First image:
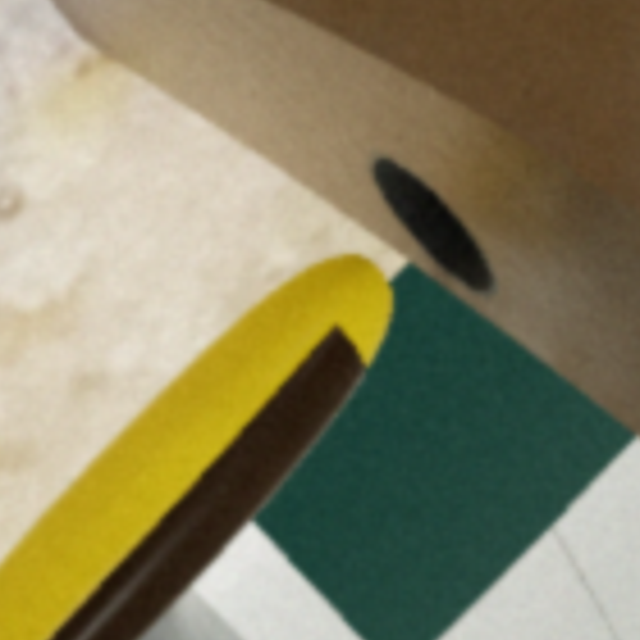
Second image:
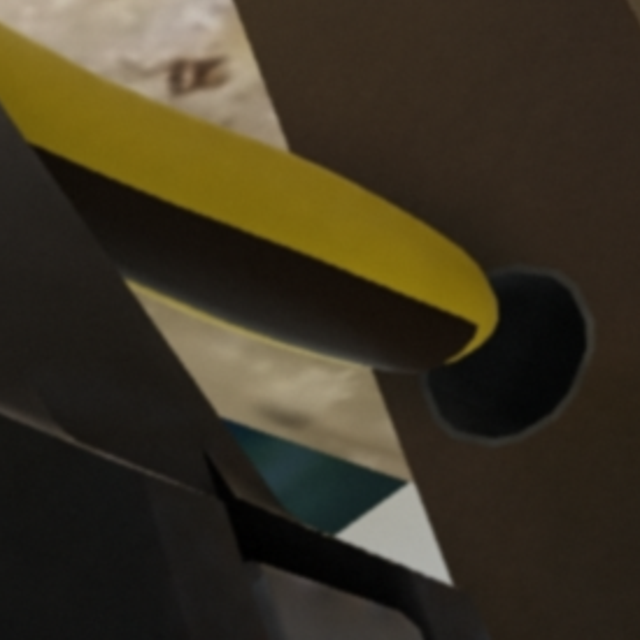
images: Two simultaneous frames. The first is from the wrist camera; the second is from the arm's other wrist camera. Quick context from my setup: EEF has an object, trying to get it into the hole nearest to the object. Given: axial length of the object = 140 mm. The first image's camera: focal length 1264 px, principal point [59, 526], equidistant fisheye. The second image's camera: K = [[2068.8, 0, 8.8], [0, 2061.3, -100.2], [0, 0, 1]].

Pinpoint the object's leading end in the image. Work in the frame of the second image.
[465, 329]
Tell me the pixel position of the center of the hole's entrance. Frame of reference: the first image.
[432, 226]
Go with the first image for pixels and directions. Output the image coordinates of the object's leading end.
[376, 273]
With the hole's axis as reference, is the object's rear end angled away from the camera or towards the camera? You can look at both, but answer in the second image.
Towards
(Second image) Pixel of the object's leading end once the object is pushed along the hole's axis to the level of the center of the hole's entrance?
[508, 350]
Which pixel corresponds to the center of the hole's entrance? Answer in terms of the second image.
[504, 354]
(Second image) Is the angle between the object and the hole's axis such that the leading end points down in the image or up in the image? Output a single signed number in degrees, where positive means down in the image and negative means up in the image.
-2
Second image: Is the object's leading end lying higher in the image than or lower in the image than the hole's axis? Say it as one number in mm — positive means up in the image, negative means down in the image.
0.4
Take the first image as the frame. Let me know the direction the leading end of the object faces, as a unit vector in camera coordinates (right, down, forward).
[0.68, -0.73, 0.01]
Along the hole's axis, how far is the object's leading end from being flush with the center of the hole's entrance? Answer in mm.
5.4 mm
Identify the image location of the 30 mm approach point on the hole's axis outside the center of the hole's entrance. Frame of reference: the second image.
[237, 222]
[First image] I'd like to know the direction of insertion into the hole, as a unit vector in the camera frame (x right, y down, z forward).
[0.72, -0.68, -0.11]
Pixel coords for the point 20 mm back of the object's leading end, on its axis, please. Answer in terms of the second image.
[313, 265]
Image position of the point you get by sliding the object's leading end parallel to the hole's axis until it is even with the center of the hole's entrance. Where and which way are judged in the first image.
[429, 222]
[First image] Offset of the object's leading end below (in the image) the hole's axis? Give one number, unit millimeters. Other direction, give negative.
-0.3
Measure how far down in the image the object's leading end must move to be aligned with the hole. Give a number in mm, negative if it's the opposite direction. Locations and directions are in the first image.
0.3
